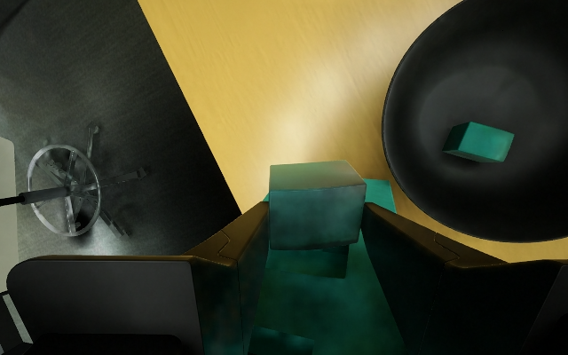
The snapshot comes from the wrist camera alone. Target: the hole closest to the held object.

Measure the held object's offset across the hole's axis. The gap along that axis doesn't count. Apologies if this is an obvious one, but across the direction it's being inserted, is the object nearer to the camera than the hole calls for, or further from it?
nearer
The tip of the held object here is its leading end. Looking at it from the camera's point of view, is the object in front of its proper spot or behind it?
front
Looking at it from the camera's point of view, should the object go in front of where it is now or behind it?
behind
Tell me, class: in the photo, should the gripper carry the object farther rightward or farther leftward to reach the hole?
It should carry it farther leftward.
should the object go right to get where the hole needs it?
no
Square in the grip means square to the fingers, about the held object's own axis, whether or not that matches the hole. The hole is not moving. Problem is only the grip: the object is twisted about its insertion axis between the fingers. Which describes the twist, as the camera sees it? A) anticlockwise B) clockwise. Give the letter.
A
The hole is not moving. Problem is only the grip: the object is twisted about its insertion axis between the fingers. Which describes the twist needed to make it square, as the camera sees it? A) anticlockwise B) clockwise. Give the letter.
B
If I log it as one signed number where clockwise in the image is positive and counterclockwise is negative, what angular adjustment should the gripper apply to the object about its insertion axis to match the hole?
20°
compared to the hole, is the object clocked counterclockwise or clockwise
counterclockwise
